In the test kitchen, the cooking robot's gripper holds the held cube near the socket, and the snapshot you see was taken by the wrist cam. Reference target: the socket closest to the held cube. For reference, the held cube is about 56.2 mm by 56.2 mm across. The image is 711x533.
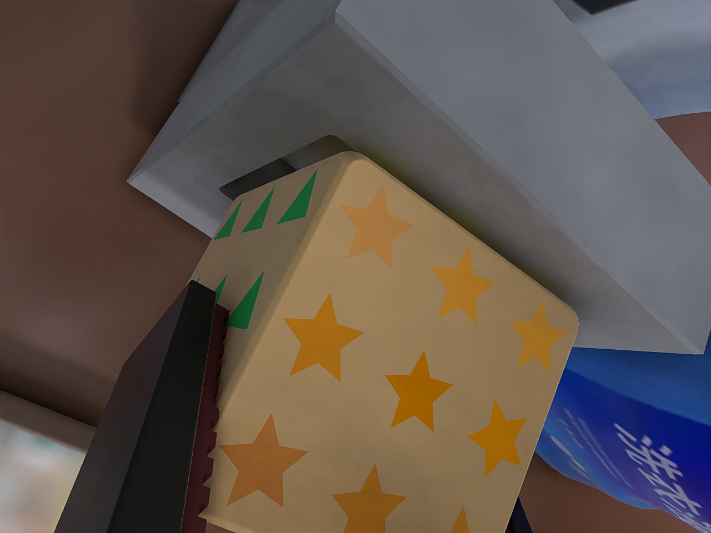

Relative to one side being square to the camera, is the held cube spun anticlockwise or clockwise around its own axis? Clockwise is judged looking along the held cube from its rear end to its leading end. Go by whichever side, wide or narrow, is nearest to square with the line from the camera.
Clockwise
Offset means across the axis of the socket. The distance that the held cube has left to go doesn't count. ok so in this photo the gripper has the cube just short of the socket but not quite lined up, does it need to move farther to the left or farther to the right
farther to the left
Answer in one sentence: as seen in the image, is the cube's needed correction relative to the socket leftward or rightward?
Its needed correction is leftward.
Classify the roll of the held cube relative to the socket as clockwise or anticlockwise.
Anticlockwise
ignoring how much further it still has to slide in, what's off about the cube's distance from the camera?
it's too close
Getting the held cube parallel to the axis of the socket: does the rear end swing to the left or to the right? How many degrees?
1° left
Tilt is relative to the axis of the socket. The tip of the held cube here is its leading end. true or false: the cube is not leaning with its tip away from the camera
true
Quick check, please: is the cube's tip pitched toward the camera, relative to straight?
Yes
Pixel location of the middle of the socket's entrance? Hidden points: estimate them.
[365, 242]
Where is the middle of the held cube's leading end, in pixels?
[393, 247]
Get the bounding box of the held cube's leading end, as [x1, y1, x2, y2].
[236, 141, 588, 315]
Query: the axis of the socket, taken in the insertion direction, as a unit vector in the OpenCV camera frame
[0.42, -0.85, 0.32]
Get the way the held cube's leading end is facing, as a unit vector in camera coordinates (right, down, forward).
[0.42, -0.87, 0.26]
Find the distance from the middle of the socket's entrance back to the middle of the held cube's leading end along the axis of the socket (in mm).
2.3
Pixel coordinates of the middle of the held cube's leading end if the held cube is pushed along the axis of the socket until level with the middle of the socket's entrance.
[398, 238]
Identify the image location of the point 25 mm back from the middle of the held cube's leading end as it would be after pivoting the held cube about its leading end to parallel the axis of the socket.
[341, 356]
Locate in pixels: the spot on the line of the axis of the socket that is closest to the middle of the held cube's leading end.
[361, 251]
